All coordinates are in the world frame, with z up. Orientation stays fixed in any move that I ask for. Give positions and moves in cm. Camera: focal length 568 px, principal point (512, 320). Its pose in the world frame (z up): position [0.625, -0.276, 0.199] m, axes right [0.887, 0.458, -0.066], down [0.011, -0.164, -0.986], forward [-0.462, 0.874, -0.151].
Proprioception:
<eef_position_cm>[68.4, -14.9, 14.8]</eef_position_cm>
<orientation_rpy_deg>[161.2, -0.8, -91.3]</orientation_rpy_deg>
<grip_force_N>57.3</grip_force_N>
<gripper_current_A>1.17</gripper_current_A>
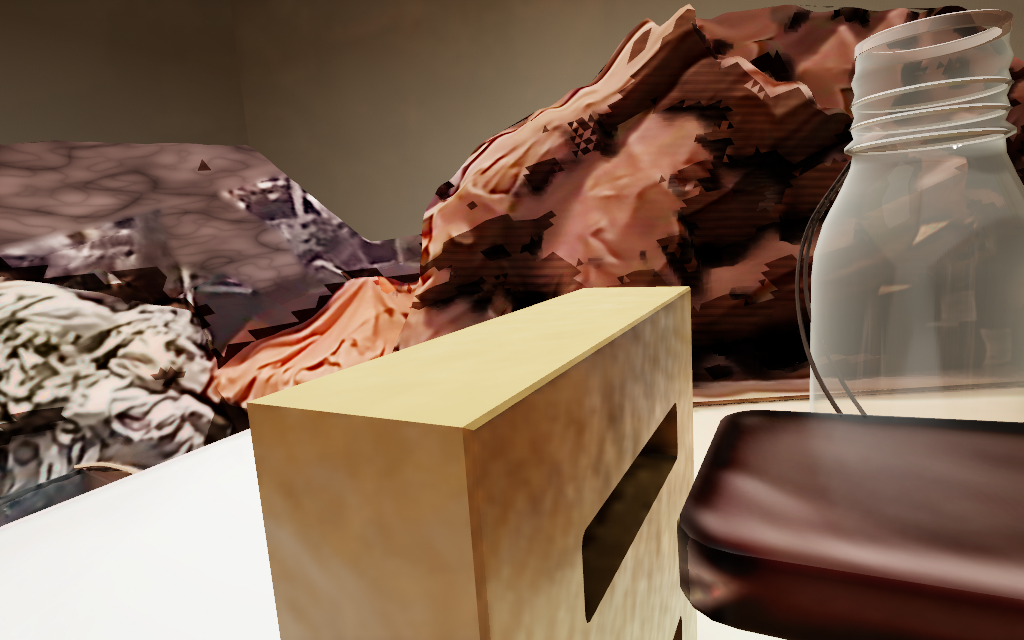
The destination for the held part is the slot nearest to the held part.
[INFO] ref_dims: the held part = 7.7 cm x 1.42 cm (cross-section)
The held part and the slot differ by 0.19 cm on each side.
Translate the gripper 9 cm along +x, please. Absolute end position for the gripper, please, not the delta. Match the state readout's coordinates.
[77.4, -14.9, 14.8]
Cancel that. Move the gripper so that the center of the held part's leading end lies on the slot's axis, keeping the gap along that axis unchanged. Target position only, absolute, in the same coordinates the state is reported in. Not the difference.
[68.4, -15.0, 14.6]
